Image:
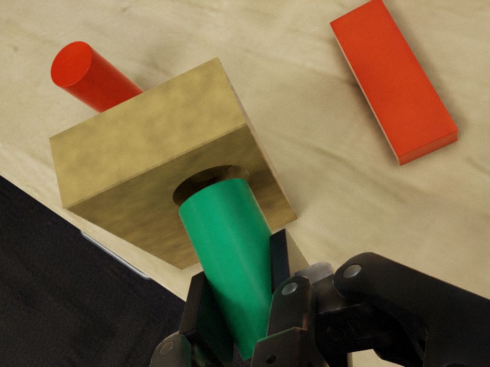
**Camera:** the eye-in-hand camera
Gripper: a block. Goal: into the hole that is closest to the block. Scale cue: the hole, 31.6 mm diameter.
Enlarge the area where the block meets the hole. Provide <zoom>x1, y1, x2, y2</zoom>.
<zoom>120, 137, 350, 367</zoom>
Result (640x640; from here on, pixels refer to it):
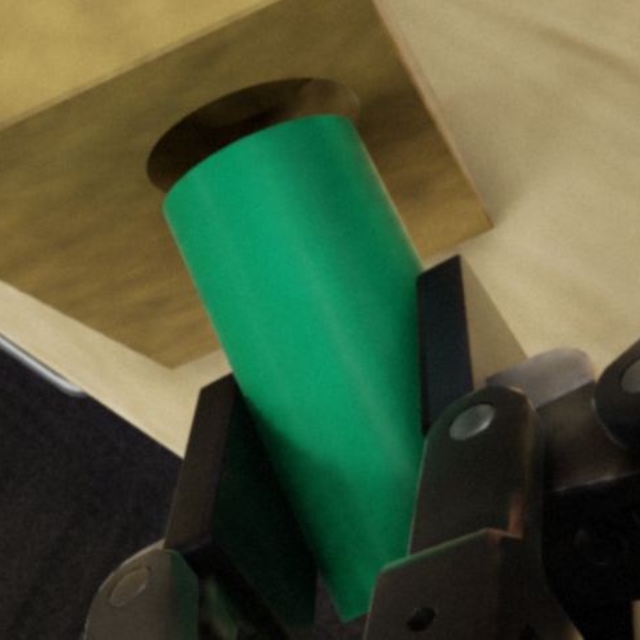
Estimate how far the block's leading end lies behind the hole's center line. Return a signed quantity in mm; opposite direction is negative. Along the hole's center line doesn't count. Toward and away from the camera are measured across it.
0.2
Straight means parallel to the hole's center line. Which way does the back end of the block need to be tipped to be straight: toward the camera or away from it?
The back end needs to be tipped toward the camera.
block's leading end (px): (259,168)
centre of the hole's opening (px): (255,141)
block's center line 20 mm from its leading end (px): (318,294)
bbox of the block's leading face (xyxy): [162, 112, 353, 219]
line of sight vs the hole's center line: 63°
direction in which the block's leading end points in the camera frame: [-0.42, -0.85, 0.32]
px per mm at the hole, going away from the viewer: 3.2
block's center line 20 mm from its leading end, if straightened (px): (304,294)
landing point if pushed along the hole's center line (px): (250,143)
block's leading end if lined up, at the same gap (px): (263,166)
